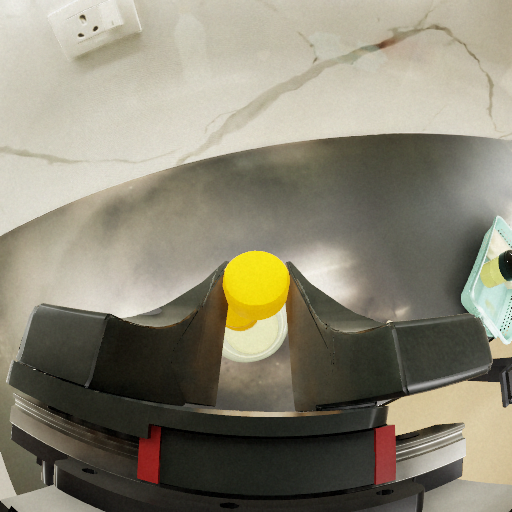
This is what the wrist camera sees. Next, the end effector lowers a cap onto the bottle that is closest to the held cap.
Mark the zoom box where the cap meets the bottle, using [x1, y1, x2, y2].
[190, 240, 330, 380]
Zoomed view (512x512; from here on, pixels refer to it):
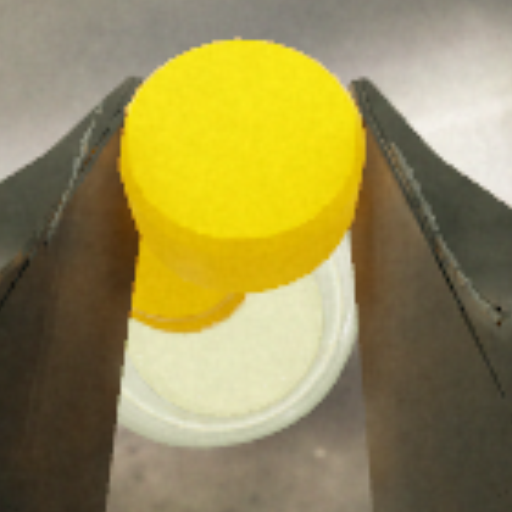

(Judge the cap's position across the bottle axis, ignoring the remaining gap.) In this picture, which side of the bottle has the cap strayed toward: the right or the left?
It has strayed toward the right.

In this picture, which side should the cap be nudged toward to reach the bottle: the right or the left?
It should be nudged toward the left.
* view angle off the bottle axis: 10°
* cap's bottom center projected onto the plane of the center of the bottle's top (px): (246, 225)
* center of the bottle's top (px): (173, 242)
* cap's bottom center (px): (243, 188)

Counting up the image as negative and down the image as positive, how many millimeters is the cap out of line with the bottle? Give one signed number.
-3 mm

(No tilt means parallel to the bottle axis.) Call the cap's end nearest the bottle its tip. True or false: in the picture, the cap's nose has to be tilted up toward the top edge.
True

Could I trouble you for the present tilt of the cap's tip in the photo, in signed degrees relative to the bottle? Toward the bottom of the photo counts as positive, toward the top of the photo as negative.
+14°
